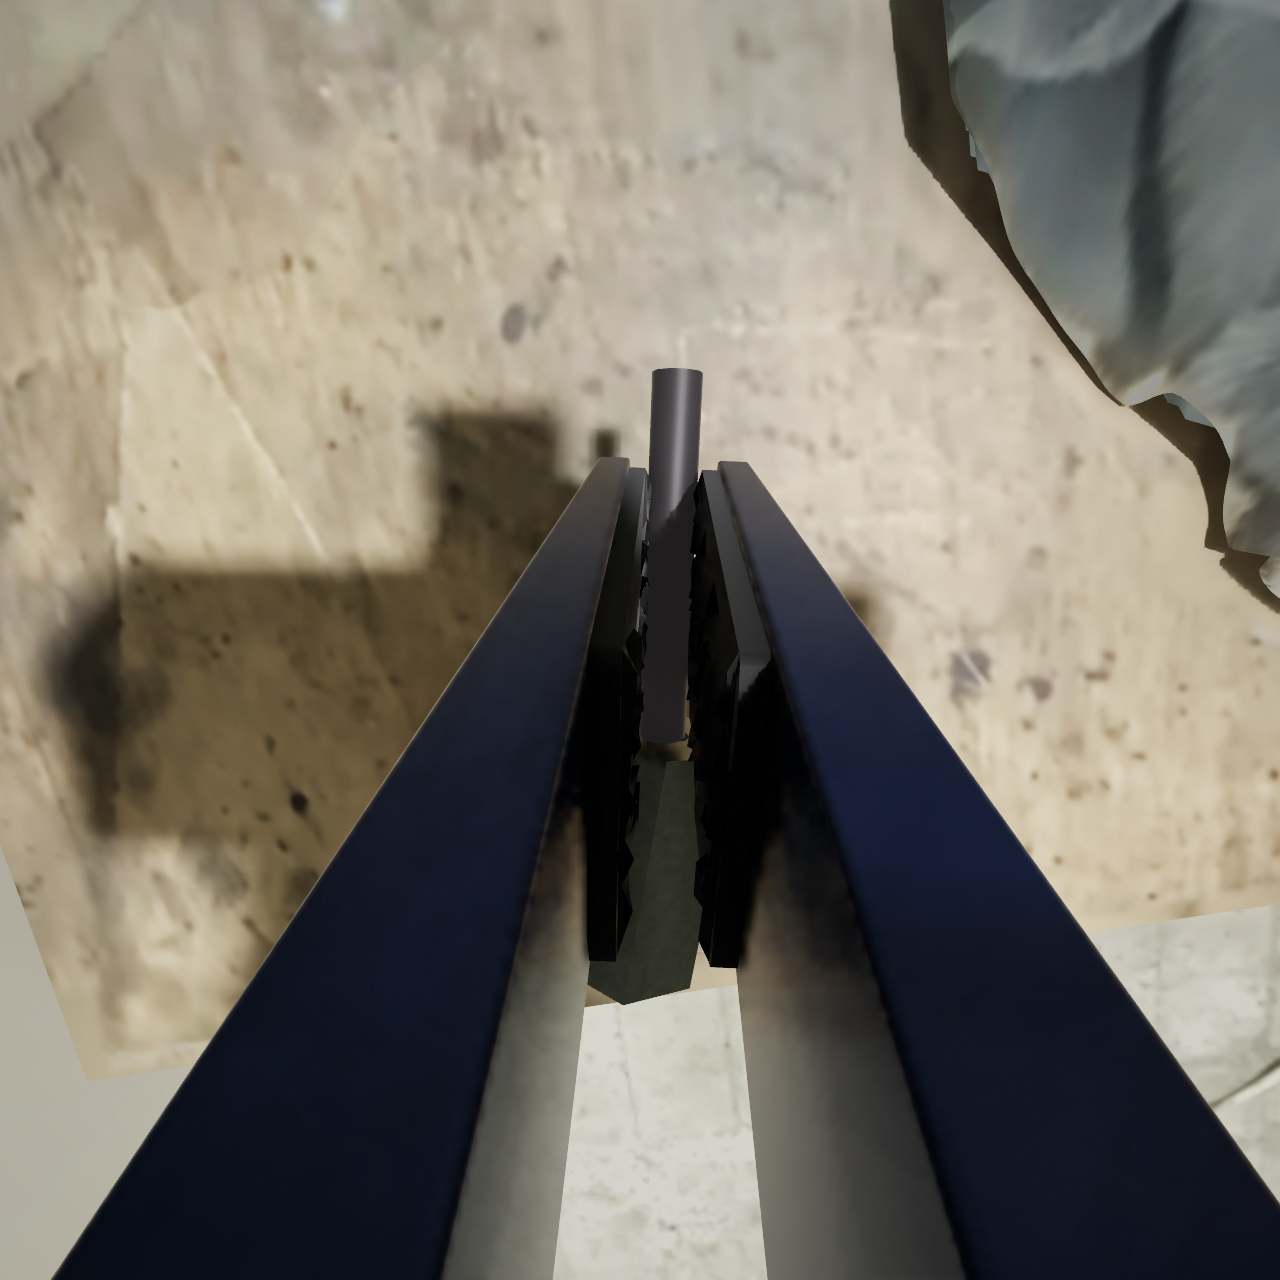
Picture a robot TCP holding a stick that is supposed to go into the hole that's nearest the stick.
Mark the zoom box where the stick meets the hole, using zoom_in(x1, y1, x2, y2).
zoom_in(500, 520, 860, 880)
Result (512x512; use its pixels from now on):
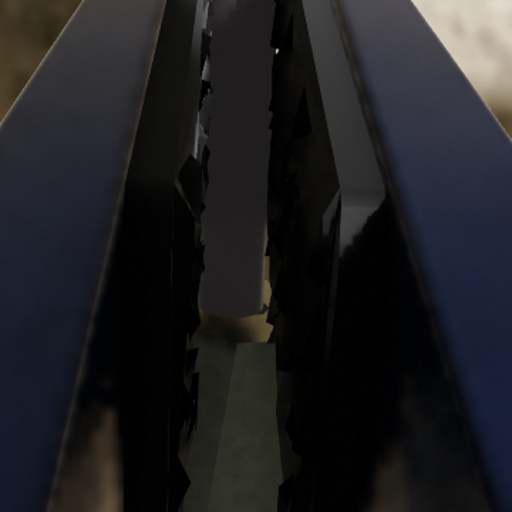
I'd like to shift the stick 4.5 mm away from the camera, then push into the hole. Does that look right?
No. Tilt the stick's back end 7° right, pivoting on its leading end. Then make that move, and push it straight in.
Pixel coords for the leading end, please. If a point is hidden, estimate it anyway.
(230, 306)
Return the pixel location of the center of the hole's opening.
(235, 302)
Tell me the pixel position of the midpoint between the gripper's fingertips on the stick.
(240, 66)
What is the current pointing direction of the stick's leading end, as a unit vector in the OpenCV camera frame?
[-0.03, 0.98, 0.21]
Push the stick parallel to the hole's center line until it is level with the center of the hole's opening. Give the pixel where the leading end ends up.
(228, 317)
